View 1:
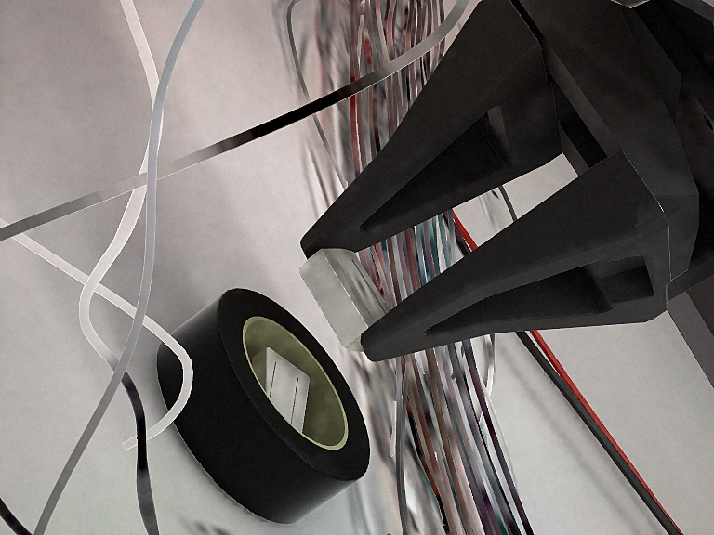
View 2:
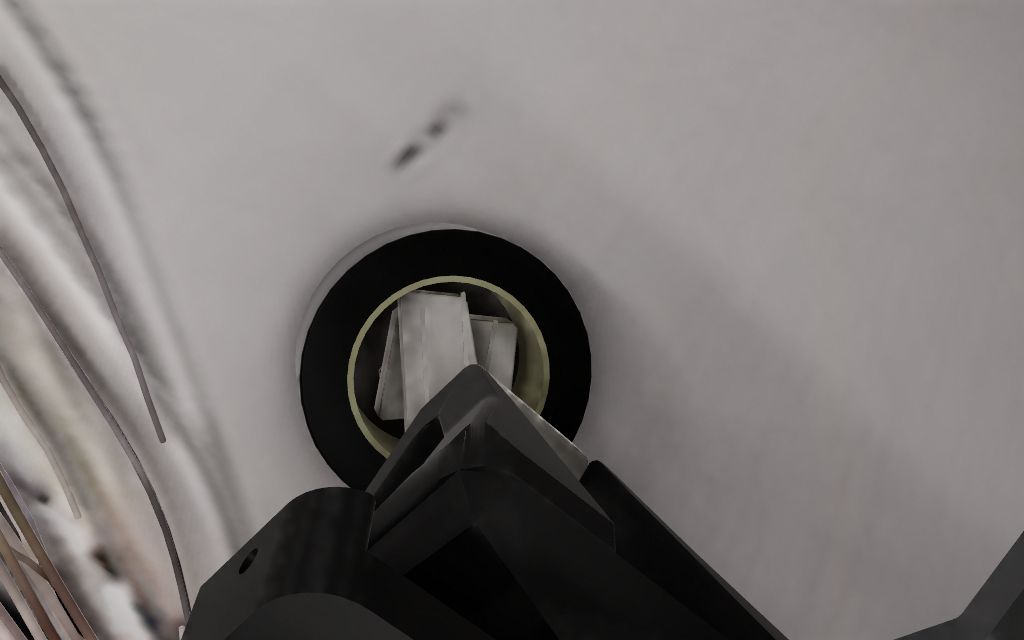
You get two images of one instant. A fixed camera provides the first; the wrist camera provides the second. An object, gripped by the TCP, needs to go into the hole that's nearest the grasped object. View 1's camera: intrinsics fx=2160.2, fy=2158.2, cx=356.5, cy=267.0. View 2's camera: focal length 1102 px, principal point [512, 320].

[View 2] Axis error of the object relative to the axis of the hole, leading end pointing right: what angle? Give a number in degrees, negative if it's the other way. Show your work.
Leading end at [498, 452]
10 mm back along its center line: [513, 470]
If it were straight, that would be at [511, 468]
The difference has a component of 1.9 px right
At about 5.68 px/mm, that's 1.9 / 5.68 = 0.3 mm
Its rear end leans asin(0.3 / 10) = 2° that way, so its leading end points left
So: -2

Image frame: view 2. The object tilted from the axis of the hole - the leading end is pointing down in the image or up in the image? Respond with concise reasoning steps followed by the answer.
Leading end at [498, 452]
10 mm back along its center line: [513, 470]
If it were straight, that would be at [511, 468]
The difference has a component of 2.5 px down in the image
At about 5.64 px/mm, that's 2.5 / 5.64 = 0.4 mm
Its rear end leans asin(0.4 / 10) = 2° that way, so its leading end points up in the image
So: up

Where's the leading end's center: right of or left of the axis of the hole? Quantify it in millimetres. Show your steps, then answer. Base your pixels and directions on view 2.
Leading end at [498, 452], hole at [450, 377]
Gap along the axis ≈ 17.0 mm
Pushed straight in, it lands at [479, 430]
Its miss has a component of 29.0 px right
Scale that way ≈ 5.08 px/mm
Offset = 29.0 / 5.08 = 5.7 mm
So: right, 5.7 mm

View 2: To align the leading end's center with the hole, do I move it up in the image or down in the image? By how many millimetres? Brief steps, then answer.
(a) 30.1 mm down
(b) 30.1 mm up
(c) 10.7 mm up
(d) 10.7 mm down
Leading end at [498, 452], hole at [450, 377]
Gap along the axis ≈ 17.0 mm
Pushed straight in, it lands at [479, 430]
Its miss has a component of 53.7 px down in the image
Scale that way ≈ 5.04 px/mm
Offset = 53.7 / 5.04 = 10.7 mm
So: c
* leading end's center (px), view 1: [336, 308]
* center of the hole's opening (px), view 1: [296, 382]
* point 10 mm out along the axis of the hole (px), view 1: [326, 360]
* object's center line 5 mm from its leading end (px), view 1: [351, 296]
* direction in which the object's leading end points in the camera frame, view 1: [-0.74, 0.60, 0.31]
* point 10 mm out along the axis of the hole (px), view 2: [460, 388]
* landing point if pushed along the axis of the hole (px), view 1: [285, 346]

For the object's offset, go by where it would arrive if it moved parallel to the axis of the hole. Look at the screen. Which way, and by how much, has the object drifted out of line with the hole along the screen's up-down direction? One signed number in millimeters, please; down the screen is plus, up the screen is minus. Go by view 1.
-8.9 mm

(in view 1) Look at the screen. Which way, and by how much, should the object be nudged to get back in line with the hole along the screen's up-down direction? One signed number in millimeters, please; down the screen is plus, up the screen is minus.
+8.9 mm
